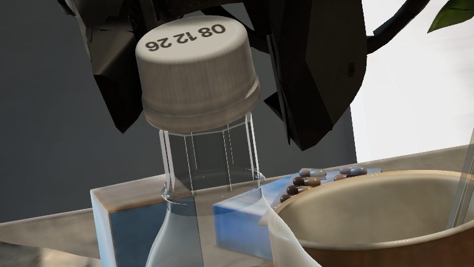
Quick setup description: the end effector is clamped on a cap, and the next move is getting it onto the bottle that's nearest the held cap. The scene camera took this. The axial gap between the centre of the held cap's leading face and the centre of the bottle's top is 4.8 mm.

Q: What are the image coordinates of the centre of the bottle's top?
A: (205, 122)

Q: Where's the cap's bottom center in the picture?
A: (203, 106)

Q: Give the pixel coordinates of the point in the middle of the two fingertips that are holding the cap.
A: (190, 95)

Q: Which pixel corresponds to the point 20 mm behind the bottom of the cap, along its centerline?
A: (190, 39)

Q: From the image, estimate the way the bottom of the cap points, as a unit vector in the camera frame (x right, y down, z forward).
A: [0.16, 0.89, 0.44]

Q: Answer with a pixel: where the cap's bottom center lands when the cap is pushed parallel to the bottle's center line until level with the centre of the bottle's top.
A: (205, 123)

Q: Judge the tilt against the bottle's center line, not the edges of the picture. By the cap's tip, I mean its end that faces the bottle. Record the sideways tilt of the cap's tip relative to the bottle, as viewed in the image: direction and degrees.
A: Right, 2°

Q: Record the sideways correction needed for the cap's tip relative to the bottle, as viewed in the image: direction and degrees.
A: Left, 2°

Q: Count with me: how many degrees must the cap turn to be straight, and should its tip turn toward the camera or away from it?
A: 11 degrees, toward the camera.

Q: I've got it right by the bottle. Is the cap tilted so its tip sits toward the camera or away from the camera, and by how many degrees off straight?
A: Tip away from the camera, 11°

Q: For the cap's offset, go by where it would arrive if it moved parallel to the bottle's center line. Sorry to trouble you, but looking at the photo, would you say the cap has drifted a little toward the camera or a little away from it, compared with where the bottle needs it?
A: toward

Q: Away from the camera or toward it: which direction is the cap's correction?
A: Away from the camera.
